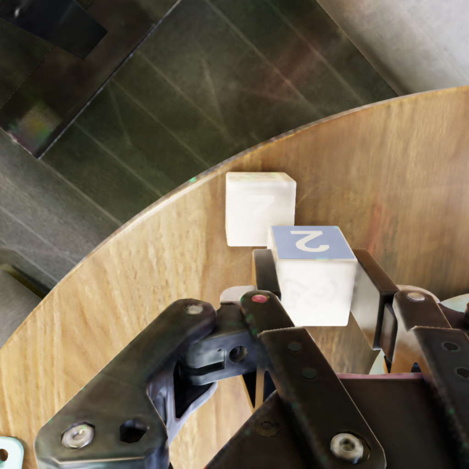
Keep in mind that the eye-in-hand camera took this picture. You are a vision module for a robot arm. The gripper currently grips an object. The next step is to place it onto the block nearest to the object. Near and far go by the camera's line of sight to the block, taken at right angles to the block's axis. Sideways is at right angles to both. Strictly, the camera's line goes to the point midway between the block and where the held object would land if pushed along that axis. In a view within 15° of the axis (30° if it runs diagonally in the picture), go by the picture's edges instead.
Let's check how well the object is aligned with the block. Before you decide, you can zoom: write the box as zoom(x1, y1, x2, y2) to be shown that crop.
zoom(170, 150, 420, 400)
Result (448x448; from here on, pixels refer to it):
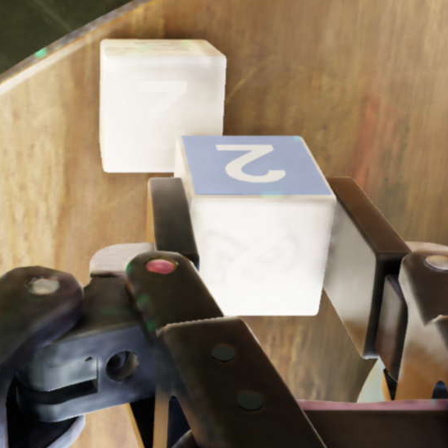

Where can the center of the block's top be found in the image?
(164, 115)

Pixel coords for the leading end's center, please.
(234, 190)

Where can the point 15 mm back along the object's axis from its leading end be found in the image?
(245, 223)

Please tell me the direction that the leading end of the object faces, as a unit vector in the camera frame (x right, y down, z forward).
[-0.03, -0.44, 0.90]

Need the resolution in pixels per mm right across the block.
4.1

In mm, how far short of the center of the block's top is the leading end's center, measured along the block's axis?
Can't tell exactly from nearly end-on: roughly 0 to 17 mm. A side view would settle it.

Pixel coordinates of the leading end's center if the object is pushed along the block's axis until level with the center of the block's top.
(227, 179)

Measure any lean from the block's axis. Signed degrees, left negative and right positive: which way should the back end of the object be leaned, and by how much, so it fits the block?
+6°

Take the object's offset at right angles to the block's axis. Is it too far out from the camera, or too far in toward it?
Too far out from the camera, 22 mm.

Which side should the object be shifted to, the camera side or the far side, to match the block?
The camera side, 22 mm.

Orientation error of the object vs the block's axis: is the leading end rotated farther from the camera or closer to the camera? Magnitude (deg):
9° closer

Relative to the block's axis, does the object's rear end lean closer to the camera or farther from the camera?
Farther

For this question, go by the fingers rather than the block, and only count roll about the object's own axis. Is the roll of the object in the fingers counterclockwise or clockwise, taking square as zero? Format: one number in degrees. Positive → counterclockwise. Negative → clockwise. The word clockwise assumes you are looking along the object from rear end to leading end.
0

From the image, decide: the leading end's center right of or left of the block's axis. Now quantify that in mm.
6 mm right
